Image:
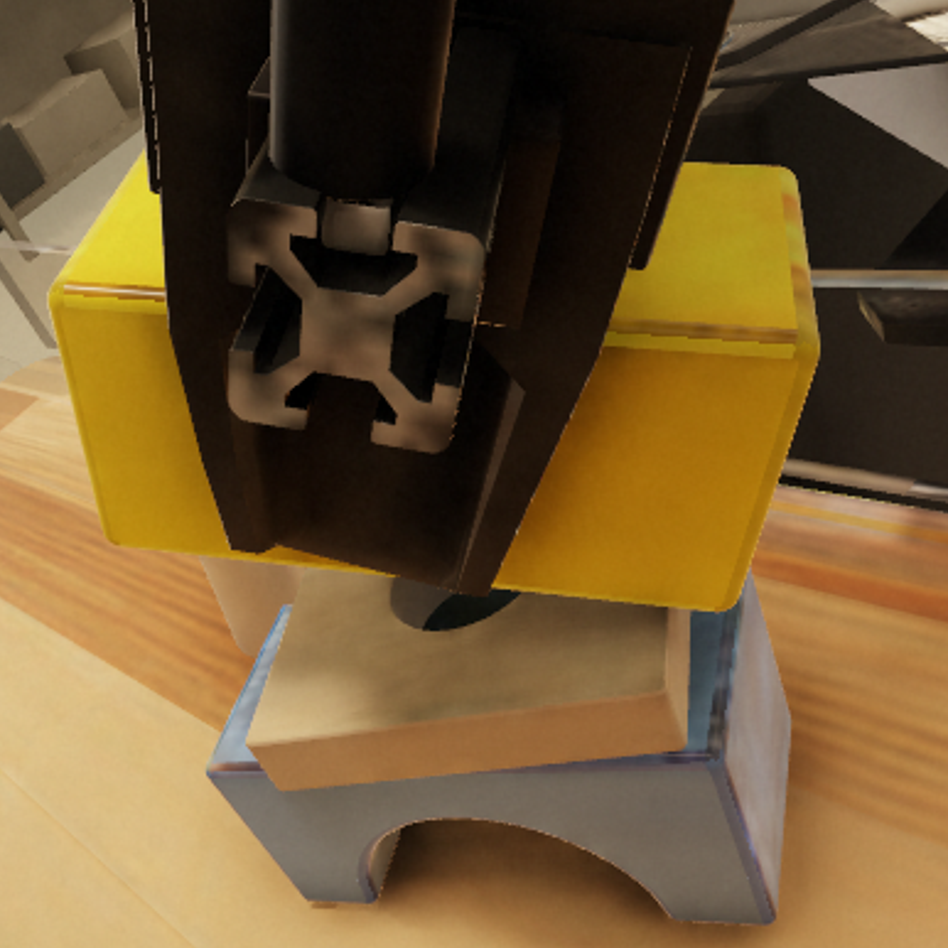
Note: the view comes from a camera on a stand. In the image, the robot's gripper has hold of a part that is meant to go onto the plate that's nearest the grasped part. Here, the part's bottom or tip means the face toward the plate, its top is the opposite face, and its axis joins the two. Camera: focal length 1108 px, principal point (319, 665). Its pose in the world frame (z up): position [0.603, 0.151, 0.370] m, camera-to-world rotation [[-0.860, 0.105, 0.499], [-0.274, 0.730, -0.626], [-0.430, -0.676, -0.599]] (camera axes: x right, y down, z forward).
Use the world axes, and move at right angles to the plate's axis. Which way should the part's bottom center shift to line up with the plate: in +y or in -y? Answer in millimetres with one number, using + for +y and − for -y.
-0.7
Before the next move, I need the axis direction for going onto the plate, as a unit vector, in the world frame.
[0.00, 0.00, -1.00]
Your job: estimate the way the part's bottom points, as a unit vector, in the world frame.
[0.40, -0.01, -0.92]
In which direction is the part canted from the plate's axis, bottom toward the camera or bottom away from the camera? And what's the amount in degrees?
away, 12 deg
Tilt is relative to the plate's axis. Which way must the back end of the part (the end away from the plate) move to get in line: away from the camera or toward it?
Away from the camera
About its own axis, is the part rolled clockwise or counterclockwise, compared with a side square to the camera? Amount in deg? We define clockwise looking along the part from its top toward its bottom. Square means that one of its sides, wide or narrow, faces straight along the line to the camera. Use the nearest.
clockwise, 7 deg
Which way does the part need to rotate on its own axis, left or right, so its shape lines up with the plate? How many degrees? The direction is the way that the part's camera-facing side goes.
left, 1 deg
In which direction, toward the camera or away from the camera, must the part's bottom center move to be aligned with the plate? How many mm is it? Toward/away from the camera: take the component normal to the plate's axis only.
away, 0.8 mm
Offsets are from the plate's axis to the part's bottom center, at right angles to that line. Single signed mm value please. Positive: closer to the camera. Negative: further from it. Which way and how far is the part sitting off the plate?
0.8
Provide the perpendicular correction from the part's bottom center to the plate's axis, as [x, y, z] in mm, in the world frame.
[0.3, -0.7, 0.0]
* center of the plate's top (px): (465, 572)
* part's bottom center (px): (424, 488)
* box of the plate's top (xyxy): [238, 408, 679, 747]
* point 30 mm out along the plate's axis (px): (354, 342)
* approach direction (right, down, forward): [0.43, 0.68, 0.60]
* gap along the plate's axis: 12.5 mm
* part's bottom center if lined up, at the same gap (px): (423, 485)
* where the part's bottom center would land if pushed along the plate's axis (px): (467, 576)
